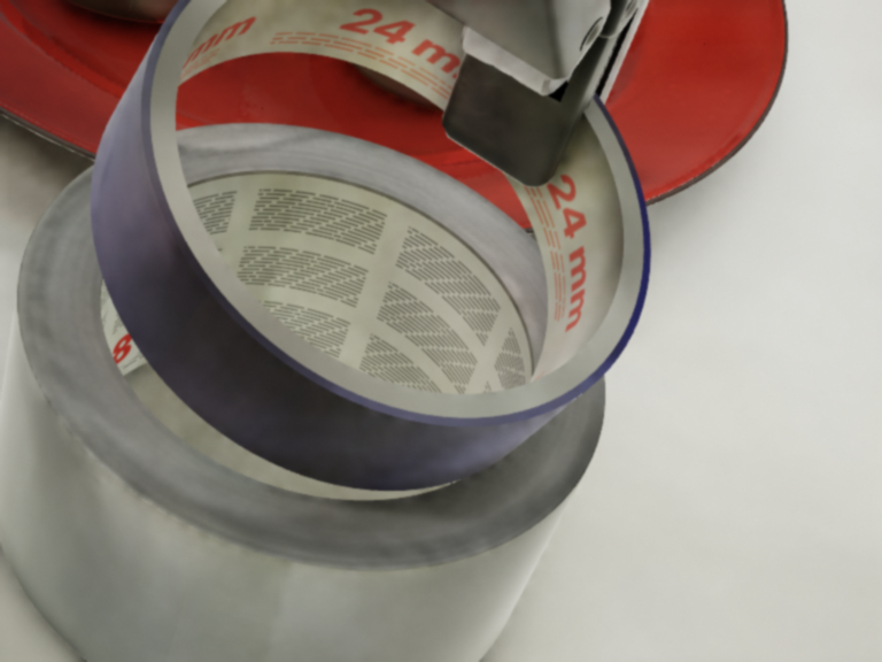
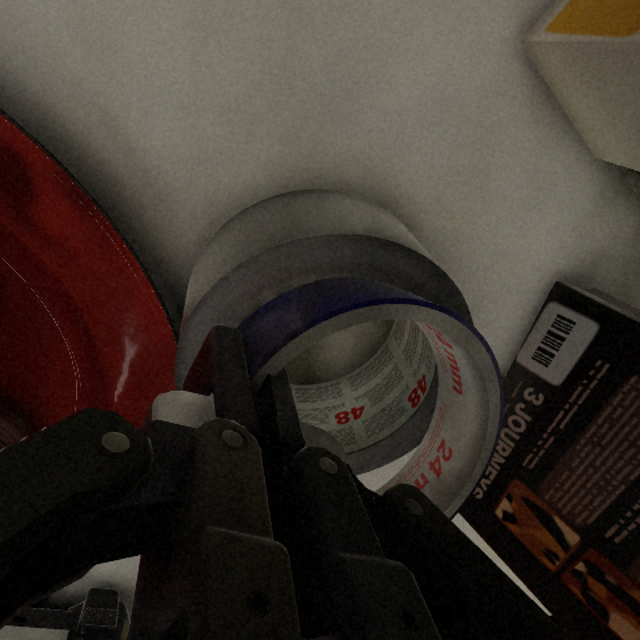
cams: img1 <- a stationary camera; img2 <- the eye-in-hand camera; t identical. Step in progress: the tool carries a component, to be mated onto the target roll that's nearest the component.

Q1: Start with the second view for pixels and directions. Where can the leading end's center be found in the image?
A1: (333, 414)
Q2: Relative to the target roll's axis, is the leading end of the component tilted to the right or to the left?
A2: Left
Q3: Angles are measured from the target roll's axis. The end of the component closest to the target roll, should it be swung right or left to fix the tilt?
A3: It should be swung right.
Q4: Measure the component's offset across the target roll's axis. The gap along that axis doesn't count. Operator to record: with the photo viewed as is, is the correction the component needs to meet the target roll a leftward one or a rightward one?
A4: Rightward
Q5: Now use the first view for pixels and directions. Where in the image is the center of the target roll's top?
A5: (324, 321)
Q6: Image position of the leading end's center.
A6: (346, 246)
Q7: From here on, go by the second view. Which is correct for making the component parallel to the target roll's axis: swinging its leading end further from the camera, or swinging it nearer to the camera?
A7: Nearer
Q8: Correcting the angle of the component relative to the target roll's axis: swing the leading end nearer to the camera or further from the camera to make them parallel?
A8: Nearer
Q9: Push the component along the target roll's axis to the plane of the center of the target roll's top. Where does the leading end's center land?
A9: (325, 382)
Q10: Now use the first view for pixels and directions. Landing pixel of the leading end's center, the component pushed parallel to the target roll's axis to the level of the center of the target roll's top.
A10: (322, 317)
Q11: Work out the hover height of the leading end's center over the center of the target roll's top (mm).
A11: 17.2 mm
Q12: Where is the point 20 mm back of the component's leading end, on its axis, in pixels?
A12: (398, 184)
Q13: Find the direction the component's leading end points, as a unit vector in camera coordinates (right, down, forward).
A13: [-0.45, 0.44, 0.78]
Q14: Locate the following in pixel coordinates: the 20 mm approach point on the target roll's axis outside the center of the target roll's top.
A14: (352, 238)
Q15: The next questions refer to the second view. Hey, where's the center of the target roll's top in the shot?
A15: (328, 381)
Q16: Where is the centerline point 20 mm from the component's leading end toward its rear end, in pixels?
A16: (362, 447)
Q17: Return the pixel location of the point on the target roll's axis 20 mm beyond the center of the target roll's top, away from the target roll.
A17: (338, 419)
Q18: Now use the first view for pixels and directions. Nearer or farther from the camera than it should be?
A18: farther
